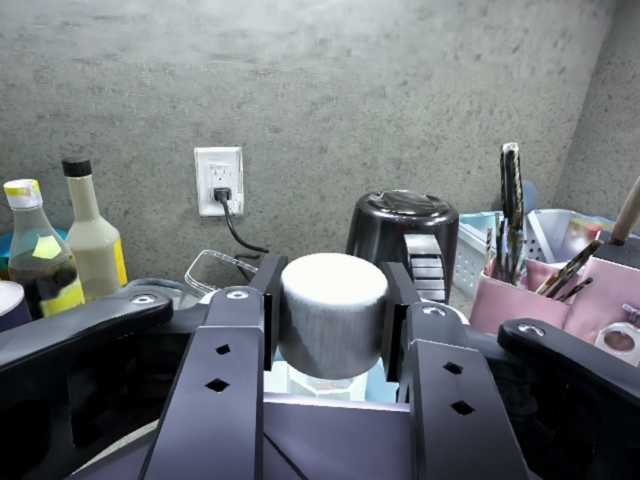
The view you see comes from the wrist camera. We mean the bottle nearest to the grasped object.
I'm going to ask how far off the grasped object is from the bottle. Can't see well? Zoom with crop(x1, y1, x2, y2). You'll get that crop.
crop(240, 260, 460, 480)
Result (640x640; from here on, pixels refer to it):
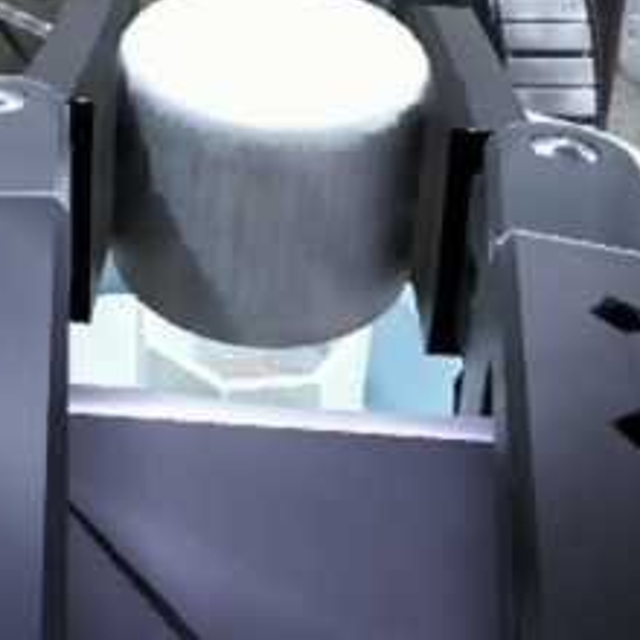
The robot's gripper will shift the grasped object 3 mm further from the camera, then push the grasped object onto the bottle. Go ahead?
Yes. It's already straight, so go ahead.
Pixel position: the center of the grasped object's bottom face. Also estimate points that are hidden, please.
(260, 240)
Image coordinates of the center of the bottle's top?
(252, 301)
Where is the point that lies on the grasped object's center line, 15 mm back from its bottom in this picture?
(270, 122)
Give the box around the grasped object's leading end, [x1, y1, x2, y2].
[109, 152, 410, 352]
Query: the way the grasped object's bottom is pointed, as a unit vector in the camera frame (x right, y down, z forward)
[-0.06, 0.91, 0.42]
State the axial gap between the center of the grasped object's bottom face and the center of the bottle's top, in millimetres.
11
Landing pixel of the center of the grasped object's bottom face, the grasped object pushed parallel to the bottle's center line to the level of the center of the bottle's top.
(254, 317)
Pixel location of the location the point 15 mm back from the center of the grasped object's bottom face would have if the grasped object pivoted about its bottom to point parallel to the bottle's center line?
(269, 121)
